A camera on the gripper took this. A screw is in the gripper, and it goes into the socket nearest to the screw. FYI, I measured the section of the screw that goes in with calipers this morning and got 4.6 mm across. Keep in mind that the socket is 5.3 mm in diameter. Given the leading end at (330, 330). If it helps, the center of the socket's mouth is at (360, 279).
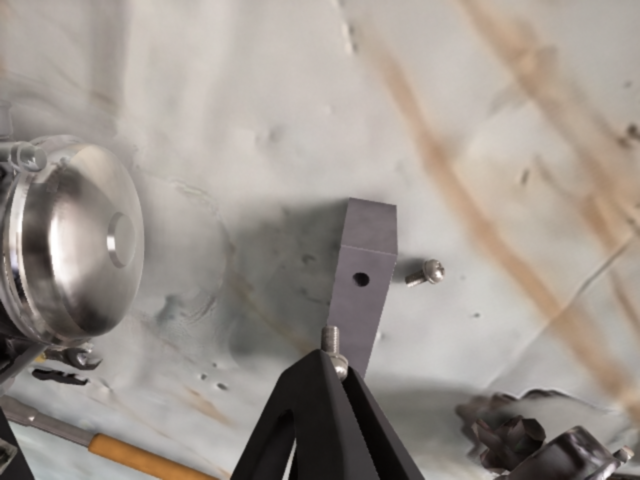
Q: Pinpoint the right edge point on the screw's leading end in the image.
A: (339, 330)

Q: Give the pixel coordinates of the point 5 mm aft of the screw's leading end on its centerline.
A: (329, 345)

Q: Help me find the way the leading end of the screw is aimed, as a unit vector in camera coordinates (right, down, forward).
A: [0.04, -0.63, 0.77]

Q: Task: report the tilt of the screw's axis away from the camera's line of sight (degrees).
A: 51.4°

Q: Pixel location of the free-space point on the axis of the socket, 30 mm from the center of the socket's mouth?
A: (353, 355)

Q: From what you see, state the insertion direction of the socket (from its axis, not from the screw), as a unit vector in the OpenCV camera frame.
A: [0.14, -0.53, 0.84]

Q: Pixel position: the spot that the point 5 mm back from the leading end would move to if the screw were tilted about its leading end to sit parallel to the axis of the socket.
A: (327, 343)

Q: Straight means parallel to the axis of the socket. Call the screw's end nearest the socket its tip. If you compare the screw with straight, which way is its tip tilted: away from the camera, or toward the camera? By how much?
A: Toward the camera, 6.9 degrees

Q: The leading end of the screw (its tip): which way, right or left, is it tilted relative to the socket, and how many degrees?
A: Left, 6.3°

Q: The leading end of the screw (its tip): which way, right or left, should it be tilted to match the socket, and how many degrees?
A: Right, 6.3°

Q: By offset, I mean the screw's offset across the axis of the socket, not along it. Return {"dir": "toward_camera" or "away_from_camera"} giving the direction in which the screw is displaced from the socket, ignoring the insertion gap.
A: {"dir": "away_from_camera"}

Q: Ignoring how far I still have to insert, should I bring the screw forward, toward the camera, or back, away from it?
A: I should bring it forward.

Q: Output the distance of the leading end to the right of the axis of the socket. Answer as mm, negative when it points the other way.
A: -7

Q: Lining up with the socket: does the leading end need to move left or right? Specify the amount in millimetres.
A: Right, 7 mm

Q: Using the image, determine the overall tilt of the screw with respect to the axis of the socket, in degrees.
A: 9.3°
